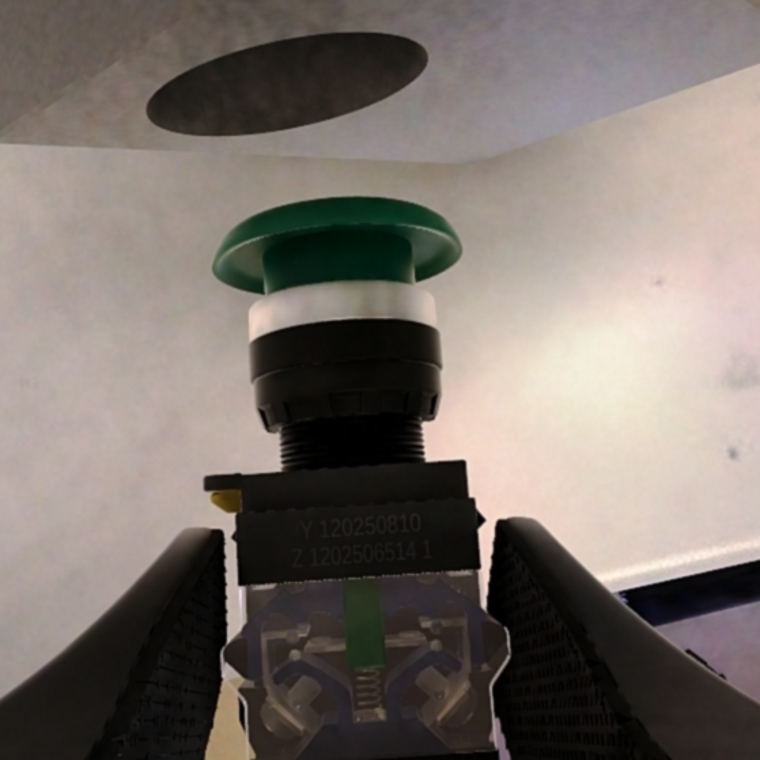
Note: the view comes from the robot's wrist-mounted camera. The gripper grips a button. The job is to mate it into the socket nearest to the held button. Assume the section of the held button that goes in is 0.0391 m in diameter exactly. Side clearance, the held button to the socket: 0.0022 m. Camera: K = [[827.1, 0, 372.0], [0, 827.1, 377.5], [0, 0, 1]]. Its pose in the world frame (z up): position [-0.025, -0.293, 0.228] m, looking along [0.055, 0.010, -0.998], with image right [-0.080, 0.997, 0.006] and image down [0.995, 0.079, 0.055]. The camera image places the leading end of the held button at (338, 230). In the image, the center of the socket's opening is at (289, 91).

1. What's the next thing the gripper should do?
Tilt the button's back end 8 deg to the right and 12 deg further from the camera, pivoting on its leading end. Shift the button 2.9 mm to the left and 2.5 mm nearer to the camera. Then slide it straight in.
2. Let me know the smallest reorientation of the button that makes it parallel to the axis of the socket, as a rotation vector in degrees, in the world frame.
[-4, 12, 8]
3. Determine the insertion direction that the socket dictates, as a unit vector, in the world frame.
[-0.96, -0.29, 0.00]
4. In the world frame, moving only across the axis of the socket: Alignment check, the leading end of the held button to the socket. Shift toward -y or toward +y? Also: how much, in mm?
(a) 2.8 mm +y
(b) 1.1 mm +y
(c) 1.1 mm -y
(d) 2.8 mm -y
d
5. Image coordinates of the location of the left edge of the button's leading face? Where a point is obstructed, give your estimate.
(229, 237)
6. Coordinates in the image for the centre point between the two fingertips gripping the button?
(364, 567)
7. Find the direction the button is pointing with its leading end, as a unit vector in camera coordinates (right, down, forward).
[-0.07, -0.98, 0.16]
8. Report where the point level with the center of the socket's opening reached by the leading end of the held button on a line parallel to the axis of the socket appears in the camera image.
(308, 92)
